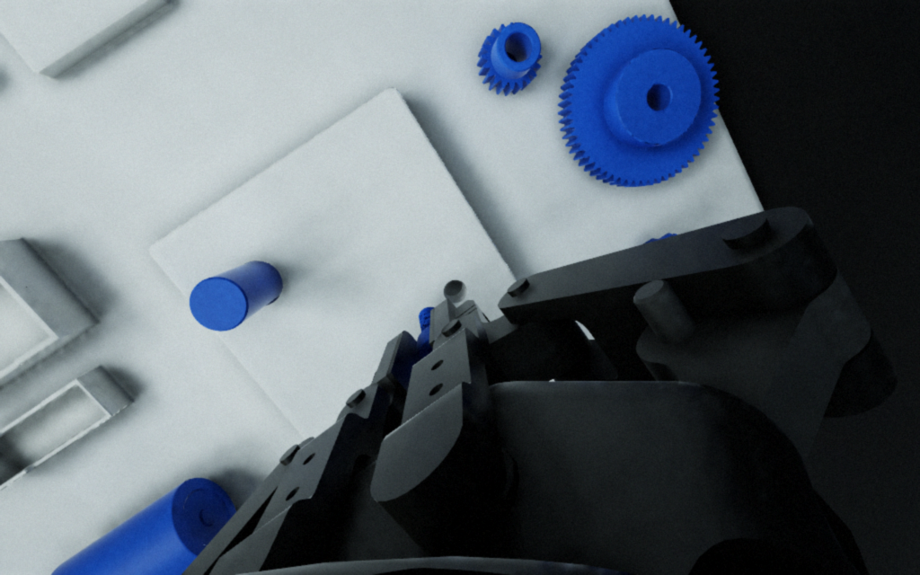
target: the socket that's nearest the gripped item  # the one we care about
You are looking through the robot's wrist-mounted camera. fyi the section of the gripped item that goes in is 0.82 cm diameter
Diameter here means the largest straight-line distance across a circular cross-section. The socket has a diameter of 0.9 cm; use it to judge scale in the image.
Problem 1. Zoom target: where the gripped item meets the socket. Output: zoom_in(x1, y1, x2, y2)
zoom_in(370, 230, 510, 370)
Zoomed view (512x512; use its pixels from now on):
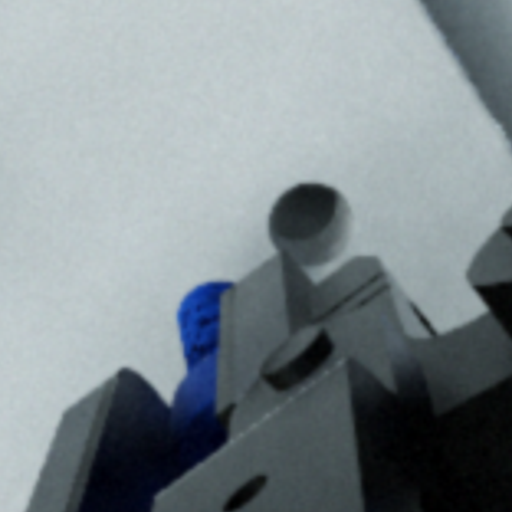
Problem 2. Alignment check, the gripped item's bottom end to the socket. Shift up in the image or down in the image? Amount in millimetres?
Up, 8 mm
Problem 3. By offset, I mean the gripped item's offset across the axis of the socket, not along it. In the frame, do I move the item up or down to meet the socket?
up
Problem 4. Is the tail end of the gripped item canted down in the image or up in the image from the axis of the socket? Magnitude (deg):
Hard to tell from this view: probably between 0° and 36° down. I'd look again from closer, or from another side.
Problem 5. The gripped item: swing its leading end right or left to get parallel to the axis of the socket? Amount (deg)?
Unclear from this view: somewhere between 14° left and 22° right. I'd look again from closer, or from another side.
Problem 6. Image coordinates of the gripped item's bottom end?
[216, 314]
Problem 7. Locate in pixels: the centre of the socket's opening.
[311, 225]
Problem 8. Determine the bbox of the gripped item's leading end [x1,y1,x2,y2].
[176, 278, 256, 349]
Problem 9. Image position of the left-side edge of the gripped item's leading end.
[176, 316]
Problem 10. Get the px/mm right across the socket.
9.3
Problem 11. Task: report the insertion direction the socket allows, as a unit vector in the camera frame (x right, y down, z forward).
[-0.13, -0.18, 0.97]
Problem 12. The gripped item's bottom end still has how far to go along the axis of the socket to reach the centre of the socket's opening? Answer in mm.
Unclear when looking along the axis: probably 0 to 13 mm. A look from the side would settle it.
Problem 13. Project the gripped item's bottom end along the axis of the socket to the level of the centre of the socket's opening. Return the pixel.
[213, 299]
